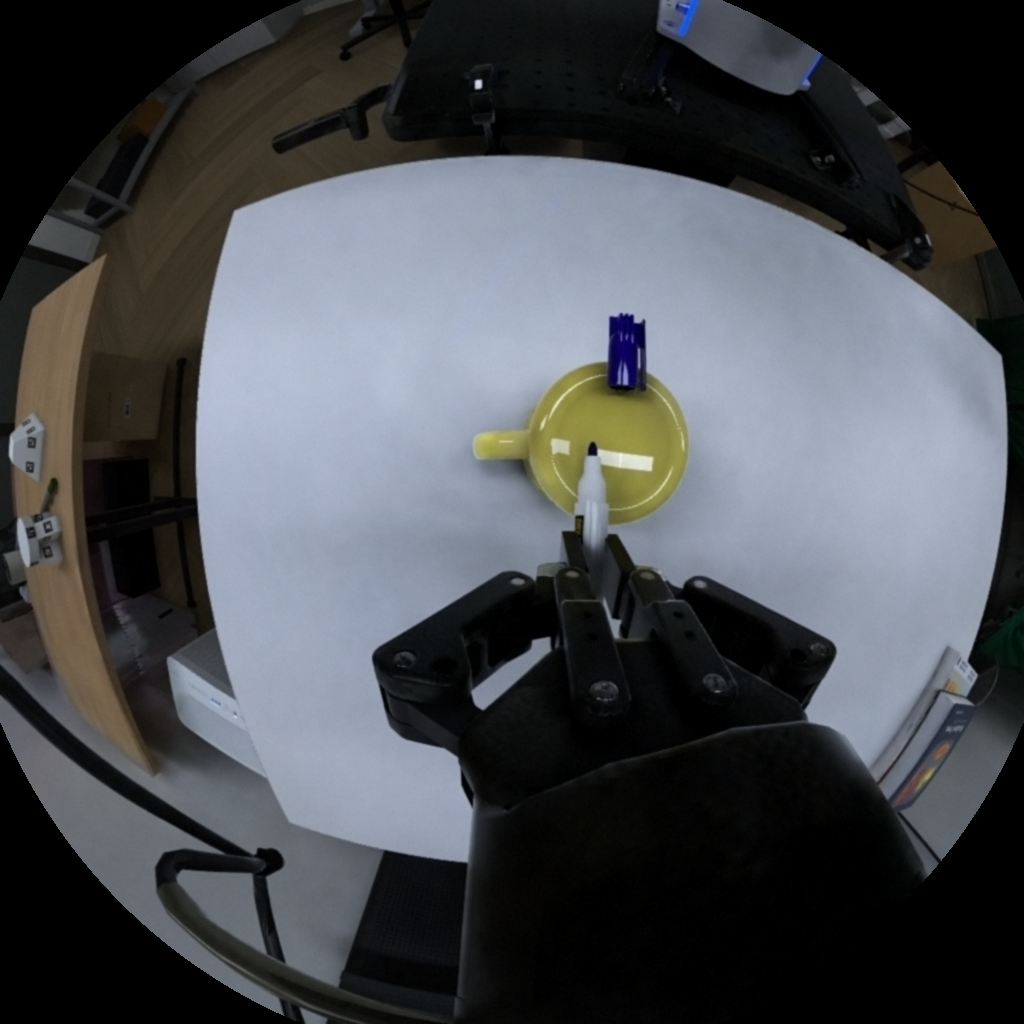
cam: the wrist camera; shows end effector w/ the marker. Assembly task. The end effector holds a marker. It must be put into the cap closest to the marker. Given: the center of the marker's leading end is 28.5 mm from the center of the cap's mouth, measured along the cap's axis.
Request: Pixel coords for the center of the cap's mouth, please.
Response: [622, 387]
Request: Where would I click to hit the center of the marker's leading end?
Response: [592, 441]
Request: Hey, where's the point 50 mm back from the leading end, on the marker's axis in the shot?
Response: [590, 552]
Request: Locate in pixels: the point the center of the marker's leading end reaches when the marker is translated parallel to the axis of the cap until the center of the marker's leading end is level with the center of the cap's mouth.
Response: [595, 380]
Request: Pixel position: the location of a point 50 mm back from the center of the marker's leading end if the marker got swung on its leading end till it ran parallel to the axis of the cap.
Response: [584, 548]
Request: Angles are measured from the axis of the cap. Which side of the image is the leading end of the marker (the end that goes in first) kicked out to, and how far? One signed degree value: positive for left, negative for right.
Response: 3.7°
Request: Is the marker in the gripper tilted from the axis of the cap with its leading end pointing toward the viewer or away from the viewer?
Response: away
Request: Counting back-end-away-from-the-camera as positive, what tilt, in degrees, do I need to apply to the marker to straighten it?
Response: 12.1 degrees
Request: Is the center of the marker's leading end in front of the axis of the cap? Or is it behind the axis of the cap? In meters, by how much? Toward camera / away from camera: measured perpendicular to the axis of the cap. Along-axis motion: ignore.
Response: Hard to tell from this view: somewhere between 0.0200 m in front and 0.0080 m in front. I'd look again from closer, or from another side.
